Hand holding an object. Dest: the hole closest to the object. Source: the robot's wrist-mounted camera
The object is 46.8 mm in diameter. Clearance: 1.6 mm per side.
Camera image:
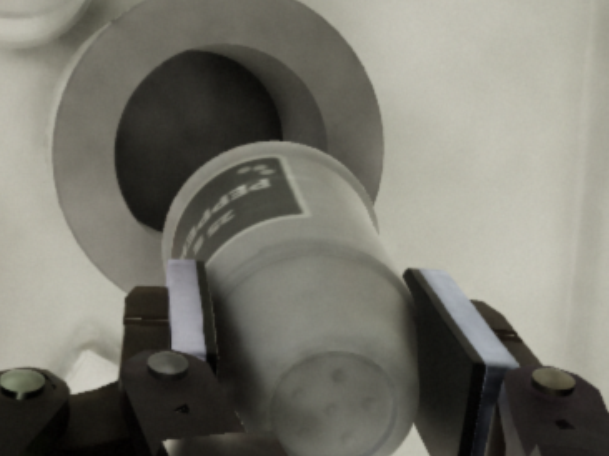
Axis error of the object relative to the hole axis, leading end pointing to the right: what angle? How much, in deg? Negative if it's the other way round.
7.5
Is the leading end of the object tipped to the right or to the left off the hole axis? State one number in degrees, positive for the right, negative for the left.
7.5
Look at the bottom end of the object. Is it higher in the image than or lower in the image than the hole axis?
Lower
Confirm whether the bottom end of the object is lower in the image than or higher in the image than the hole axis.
Lower
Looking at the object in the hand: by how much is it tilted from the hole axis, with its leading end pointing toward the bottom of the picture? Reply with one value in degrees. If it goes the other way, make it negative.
-10.4
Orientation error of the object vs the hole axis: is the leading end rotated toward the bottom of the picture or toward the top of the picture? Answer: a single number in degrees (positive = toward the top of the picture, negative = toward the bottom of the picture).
10.4
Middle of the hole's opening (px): (222, 153)
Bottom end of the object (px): (269, 244)
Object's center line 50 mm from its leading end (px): (307, 345)
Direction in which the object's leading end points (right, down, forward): [-0.01, -0.29, 0.96]
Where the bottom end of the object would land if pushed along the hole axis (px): (252, 234)
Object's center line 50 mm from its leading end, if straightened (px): (348, 293)
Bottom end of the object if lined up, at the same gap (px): (237, 158)
